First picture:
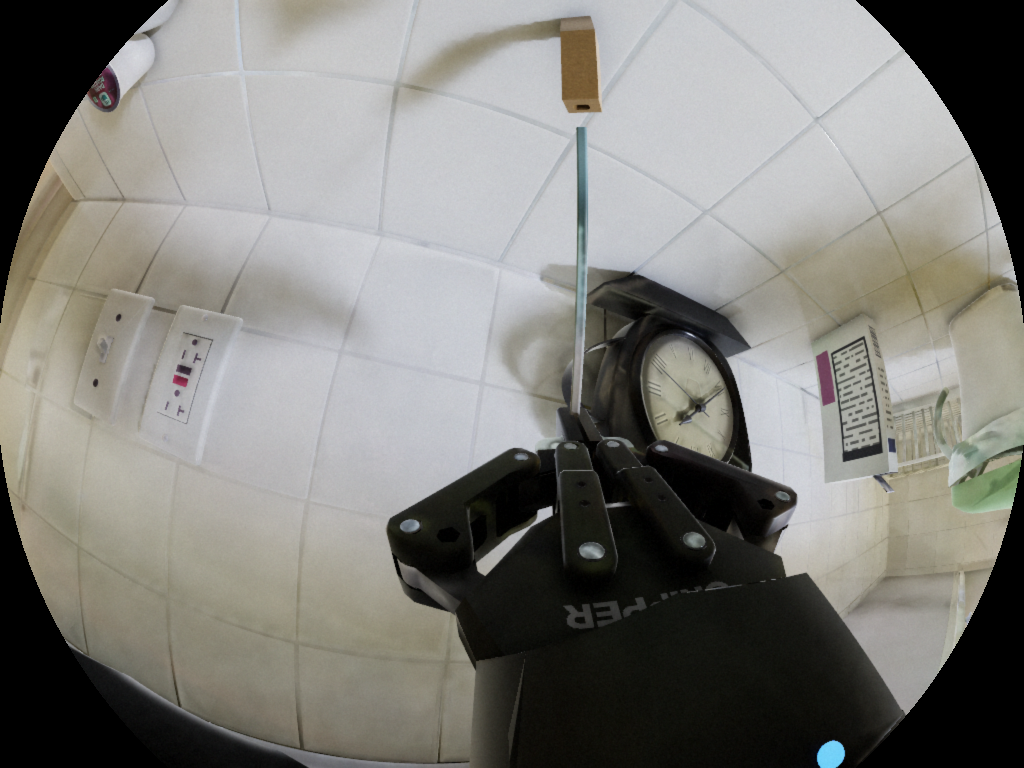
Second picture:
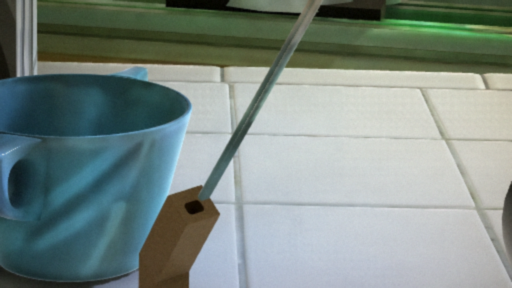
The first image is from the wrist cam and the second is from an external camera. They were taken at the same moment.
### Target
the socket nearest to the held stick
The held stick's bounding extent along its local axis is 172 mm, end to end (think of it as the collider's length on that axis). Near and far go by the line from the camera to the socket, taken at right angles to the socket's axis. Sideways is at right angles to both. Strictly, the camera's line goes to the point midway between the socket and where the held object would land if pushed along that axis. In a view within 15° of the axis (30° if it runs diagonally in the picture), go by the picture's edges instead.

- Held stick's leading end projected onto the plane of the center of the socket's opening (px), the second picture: (195, 211)
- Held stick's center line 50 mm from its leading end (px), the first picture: (582, 242)
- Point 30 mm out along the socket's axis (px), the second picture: (220, 157)
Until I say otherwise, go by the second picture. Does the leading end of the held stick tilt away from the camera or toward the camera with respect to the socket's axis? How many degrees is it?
Away, 0.2°
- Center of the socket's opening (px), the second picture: (194, 207)
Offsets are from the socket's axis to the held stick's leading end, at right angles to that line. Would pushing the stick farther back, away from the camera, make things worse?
No
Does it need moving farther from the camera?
Yes.
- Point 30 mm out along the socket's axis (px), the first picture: (582, 171)
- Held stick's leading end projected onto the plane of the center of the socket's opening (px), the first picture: (581, 109)
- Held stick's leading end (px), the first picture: (581, 128)
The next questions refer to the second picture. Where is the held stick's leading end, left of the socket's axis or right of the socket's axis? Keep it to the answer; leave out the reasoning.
Right
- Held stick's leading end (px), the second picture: (203, 196)
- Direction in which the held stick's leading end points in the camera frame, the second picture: [-0.34, 0.58, 0.74]
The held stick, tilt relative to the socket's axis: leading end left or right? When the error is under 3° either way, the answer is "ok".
ok
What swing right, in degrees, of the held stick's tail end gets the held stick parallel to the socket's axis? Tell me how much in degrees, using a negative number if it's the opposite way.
-1.2
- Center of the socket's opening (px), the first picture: (581, 107)
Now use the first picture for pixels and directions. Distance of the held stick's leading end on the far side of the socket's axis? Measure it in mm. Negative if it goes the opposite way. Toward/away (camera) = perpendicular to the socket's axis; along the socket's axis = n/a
2
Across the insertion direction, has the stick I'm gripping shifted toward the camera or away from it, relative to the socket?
It has shifted away from the camera.
